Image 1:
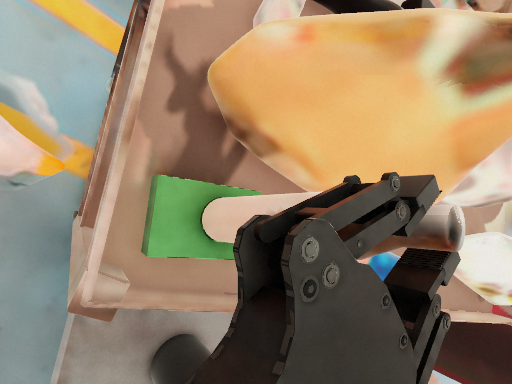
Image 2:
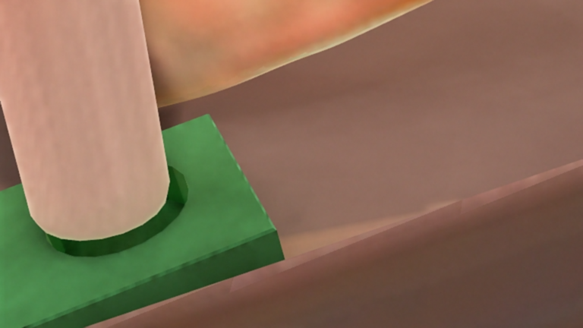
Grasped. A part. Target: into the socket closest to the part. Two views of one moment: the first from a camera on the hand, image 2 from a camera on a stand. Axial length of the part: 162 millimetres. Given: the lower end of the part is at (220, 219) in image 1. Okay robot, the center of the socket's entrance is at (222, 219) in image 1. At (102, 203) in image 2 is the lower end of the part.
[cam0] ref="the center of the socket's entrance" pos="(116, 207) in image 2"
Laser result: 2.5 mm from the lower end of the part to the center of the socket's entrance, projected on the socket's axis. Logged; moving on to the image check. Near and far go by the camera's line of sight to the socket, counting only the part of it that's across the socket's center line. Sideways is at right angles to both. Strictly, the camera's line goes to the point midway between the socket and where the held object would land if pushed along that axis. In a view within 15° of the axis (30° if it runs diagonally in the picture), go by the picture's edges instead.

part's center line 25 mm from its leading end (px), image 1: (239, 220)
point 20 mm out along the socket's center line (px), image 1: (234, 221)
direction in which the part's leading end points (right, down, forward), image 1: [-0.63, 0.05, 0.77]
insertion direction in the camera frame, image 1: [-0.51, 0.01, 0.86]
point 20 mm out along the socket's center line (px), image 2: (91, 143)
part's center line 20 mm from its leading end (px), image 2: (87, 134)
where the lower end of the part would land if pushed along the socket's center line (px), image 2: (105, 211)
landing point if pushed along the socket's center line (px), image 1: (219, 219)
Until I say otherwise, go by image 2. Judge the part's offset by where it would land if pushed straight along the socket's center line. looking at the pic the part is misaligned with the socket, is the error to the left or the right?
to the left
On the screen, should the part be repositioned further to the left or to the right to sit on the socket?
It should be repositioned further to the right.
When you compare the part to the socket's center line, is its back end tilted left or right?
right
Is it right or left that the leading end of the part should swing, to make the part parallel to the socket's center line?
right
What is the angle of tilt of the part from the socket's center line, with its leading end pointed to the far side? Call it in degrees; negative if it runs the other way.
-3
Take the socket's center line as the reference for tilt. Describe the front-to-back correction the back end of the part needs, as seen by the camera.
Leaning toward the camera
